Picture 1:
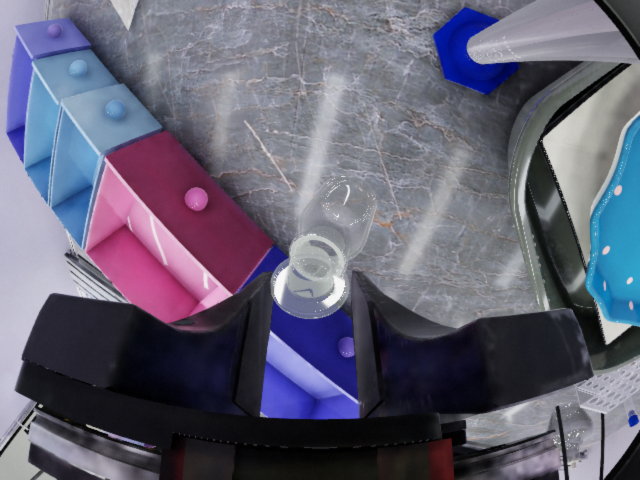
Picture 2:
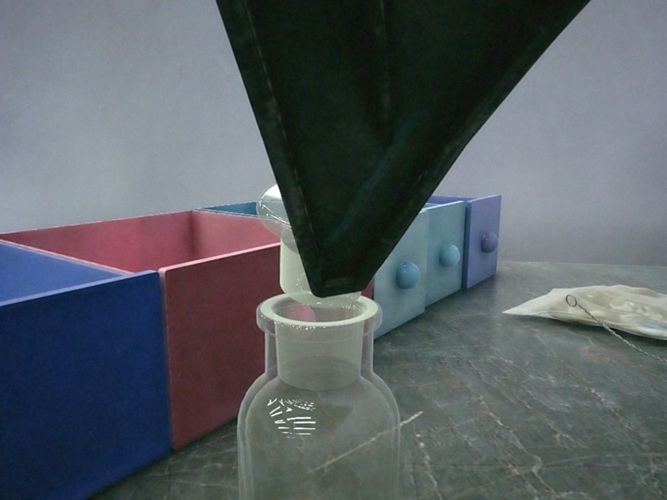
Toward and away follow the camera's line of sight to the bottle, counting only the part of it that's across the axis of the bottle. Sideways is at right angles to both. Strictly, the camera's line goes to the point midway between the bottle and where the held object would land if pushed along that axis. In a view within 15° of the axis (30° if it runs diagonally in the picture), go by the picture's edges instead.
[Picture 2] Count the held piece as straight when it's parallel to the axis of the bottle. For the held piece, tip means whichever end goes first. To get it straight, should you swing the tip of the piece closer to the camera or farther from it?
closer

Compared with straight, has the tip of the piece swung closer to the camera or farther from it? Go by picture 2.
farther

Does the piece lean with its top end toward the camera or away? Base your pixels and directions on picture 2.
toward

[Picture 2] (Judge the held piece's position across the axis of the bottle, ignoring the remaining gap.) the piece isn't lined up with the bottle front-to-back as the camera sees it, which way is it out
back, away from the camera

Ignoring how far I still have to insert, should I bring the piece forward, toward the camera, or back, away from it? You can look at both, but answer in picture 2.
I should bring it forward.

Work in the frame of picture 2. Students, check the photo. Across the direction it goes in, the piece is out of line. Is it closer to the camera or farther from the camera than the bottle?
Farther

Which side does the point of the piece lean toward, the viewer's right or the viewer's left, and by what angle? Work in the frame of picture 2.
The viewer's left, 7.2°

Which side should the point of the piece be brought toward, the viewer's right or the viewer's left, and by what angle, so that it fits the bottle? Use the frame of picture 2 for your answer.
The viewer's right, 7.2°
